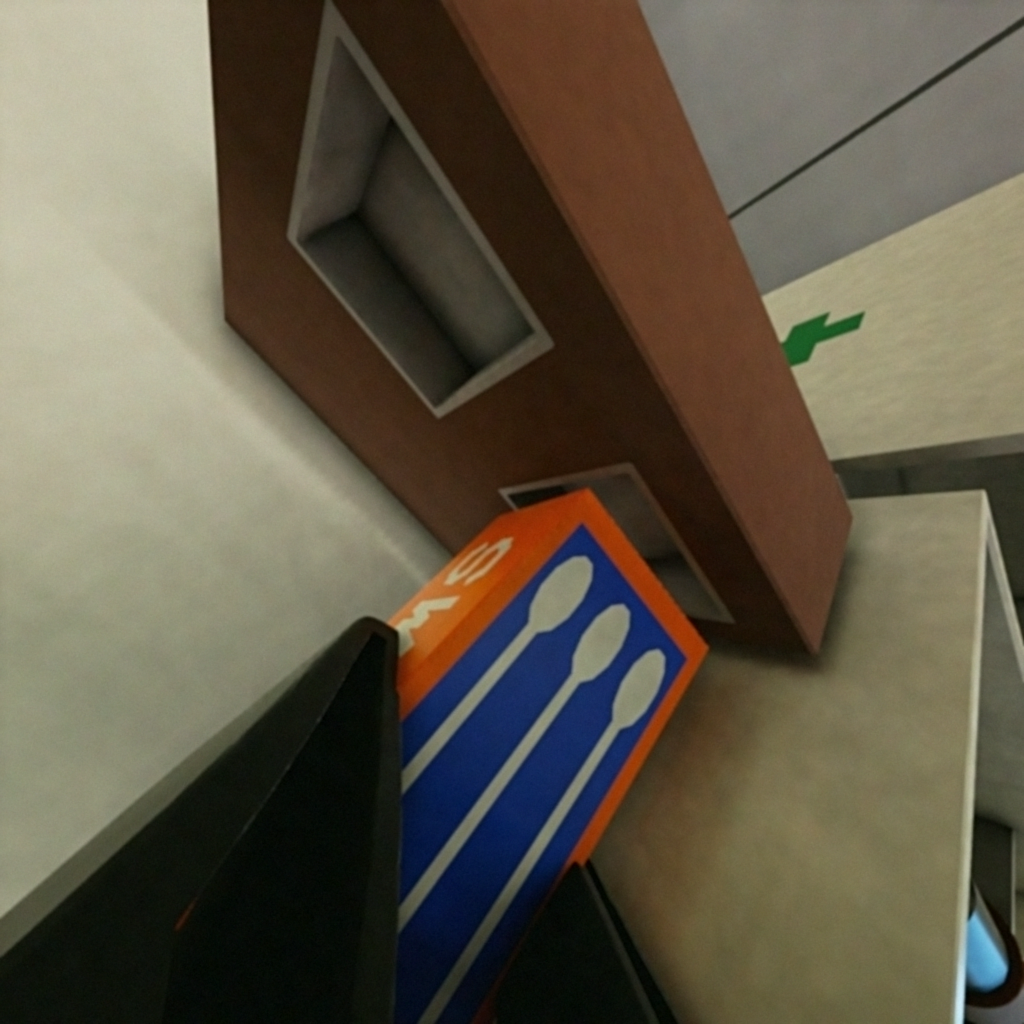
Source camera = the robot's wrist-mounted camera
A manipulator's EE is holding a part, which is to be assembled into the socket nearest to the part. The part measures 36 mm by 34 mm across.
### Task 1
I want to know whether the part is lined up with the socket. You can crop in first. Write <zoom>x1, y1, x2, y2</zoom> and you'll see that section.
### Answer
<zoom>300, 280, 870, 850</zoom>
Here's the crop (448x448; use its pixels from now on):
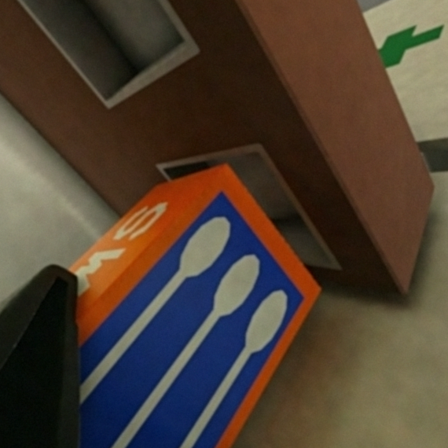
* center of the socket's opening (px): [239, 212]
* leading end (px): [227, 229]
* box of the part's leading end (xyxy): [157, 162, 322, 289]
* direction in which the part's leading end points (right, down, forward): [0.65, -0.63, 0.42]
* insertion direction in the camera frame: [0.56, -0.70, 0.45]
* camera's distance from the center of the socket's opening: 9.0 cm
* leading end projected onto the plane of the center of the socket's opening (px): [242, 206]
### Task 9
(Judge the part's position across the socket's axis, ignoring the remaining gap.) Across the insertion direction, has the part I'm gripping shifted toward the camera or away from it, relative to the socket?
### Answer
It has shifted toward the camera.
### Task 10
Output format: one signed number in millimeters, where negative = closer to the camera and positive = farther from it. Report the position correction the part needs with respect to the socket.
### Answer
3
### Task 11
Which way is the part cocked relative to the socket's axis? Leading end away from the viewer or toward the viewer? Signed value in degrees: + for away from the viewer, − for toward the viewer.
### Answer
0
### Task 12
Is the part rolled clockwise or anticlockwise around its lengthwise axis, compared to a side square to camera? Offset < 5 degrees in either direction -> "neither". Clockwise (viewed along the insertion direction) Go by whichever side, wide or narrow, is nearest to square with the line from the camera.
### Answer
clockwise
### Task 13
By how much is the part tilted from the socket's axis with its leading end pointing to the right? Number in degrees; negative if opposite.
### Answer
6
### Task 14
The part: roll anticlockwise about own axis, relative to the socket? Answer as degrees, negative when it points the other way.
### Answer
9
